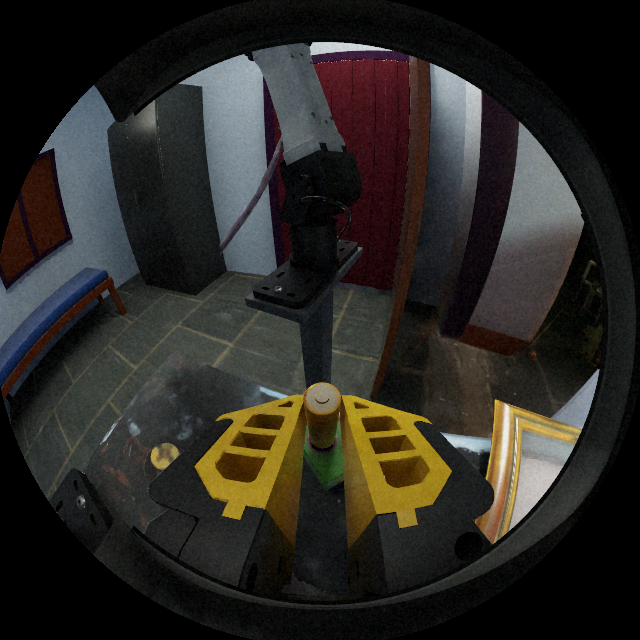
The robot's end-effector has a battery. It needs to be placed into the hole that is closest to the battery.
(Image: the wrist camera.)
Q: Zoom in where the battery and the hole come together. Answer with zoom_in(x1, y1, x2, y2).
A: zoom_in(270, 390, 370, 490)
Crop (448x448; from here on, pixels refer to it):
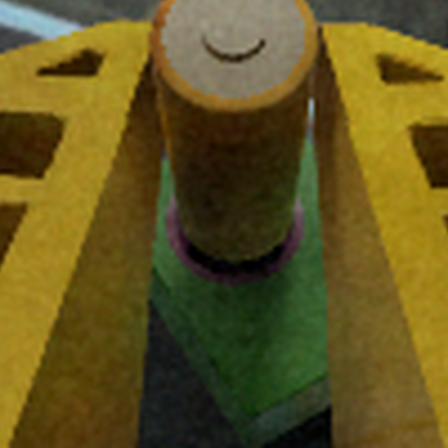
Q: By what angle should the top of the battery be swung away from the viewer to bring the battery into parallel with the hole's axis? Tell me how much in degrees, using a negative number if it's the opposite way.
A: +3
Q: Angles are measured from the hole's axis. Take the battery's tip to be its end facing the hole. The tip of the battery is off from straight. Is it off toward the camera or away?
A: away
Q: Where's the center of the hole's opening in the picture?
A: (234, 221)
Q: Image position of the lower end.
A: (236, 209)
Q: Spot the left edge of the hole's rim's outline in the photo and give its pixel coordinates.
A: (174, 221)
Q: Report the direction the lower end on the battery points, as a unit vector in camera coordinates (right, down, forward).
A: [0.01, 0.73, 0.68]
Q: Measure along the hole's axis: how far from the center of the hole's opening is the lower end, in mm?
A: 4.1 mm
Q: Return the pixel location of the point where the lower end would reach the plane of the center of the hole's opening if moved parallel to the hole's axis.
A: (236, 220)
